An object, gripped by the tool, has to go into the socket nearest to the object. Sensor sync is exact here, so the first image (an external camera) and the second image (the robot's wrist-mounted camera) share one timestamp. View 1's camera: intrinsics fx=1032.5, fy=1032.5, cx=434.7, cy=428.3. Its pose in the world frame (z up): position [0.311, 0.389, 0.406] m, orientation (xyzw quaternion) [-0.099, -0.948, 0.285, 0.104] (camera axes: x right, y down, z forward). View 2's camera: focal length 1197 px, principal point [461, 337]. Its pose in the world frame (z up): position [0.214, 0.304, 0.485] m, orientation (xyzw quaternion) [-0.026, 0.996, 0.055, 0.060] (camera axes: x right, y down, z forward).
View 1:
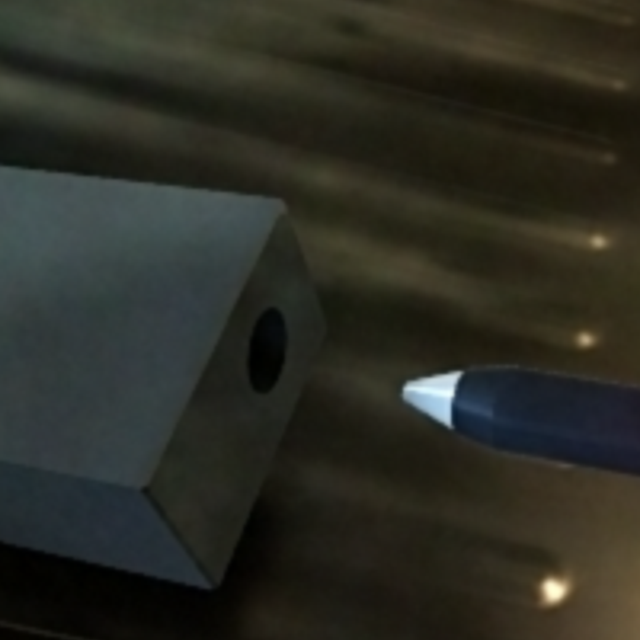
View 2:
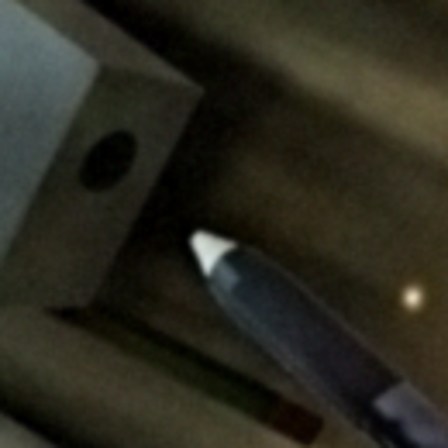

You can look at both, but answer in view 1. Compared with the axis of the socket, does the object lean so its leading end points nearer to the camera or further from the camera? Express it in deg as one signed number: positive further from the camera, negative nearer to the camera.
4.5

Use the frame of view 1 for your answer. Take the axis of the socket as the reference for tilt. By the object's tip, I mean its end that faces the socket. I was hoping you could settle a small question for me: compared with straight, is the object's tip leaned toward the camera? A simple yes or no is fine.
No
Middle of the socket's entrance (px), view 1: [268, 351]
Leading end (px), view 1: [405, 391]
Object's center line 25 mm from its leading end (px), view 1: [589, 423]
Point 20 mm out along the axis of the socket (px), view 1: [406, 373]
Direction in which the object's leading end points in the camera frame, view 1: [-0.93, -0.17, 0.33]
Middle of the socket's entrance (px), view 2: [109, 161]
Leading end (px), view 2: [196, 237]
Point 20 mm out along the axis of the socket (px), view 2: [194, 227]
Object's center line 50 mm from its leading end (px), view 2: [413, 434]
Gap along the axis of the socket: 20.1 mm
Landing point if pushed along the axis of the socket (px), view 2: [111, 171]
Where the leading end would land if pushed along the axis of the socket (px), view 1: [267, 368]
